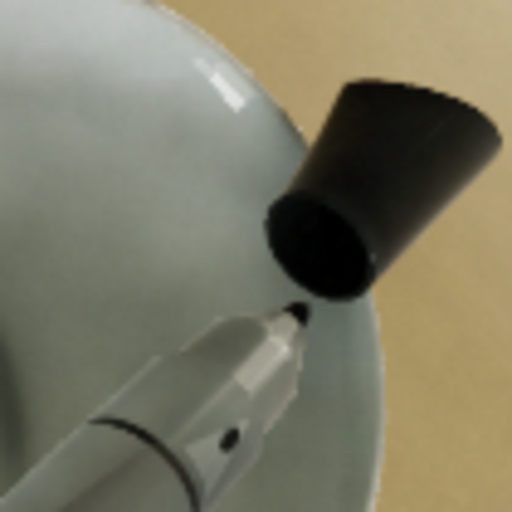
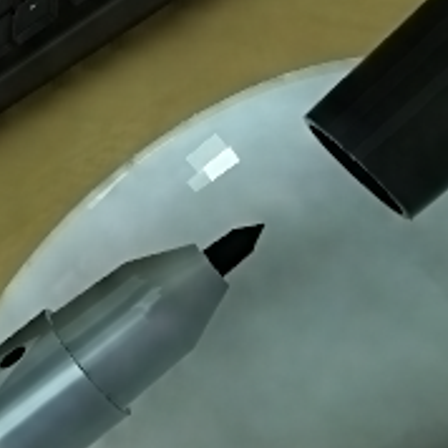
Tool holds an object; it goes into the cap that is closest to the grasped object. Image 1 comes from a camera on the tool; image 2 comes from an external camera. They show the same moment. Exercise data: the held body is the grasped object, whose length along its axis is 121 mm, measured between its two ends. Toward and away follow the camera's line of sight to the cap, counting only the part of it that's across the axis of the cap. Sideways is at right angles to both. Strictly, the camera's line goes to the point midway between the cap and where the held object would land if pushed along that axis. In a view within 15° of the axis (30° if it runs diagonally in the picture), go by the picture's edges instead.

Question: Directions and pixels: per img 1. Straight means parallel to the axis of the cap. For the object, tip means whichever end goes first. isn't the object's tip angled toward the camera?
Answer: no
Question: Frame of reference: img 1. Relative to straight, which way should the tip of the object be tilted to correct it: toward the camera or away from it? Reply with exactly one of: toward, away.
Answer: toward
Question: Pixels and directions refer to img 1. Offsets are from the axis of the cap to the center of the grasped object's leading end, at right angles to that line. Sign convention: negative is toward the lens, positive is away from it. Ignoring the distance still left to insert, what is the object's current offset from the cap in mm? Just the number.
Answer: -4
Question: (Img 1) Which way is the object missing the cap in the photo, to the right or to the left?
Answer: It's missing it to the right.
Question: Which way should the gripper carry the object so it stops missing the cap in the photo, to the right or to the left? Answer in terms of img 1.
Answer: It should carry it to the left.
